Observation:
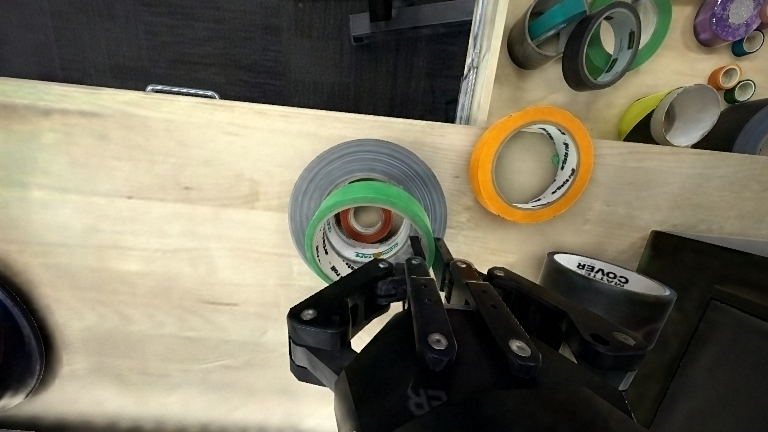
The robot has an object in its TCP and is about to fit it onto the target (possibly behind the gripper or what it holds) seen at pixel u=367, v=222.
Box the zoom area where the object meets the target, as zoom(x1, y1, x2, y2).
zoom(260, 60, 550, 350)
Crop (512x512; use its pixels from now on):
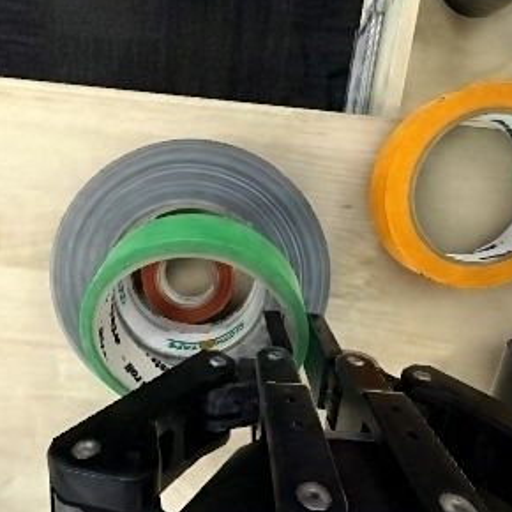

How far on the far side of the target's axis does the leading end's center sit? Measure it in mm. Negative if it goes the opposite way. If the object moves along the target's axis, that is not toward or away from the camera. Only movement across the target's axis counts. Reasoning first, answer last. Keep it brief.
Leading end at (198, 307), target at (190, 286)
Gap along the axis ≈ 19.4 mm
Pushed straight on, it lands at (200, 295)
Its miss has a component of 6.1 px further from the camera
Scale that way ≈ 1.94 px/mm
Offset = 6.1 / 1.94 = 3.1 mm
Final answer: 3.1

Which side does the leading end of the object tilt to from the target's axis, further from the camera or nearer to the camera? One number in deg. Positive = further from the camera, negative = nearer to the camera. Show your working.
If it were straight, the object would be seen about 18° from end-on
It's seen about 35° from end-on
Its tail end leans 35 - 18 = 17° further from the camera, so its leading end points nearer to the camera
Final answer: -17
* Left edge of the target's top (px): (49, 253)
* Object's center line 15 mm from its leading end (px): (195, 327)
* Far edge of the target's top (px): (160, 410)
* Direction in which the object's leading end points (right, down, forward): [0.04, -0.50, 0.87]
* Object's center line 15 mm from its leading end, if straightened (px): (196, 318)
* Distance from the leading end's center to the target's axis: 6.8 mm
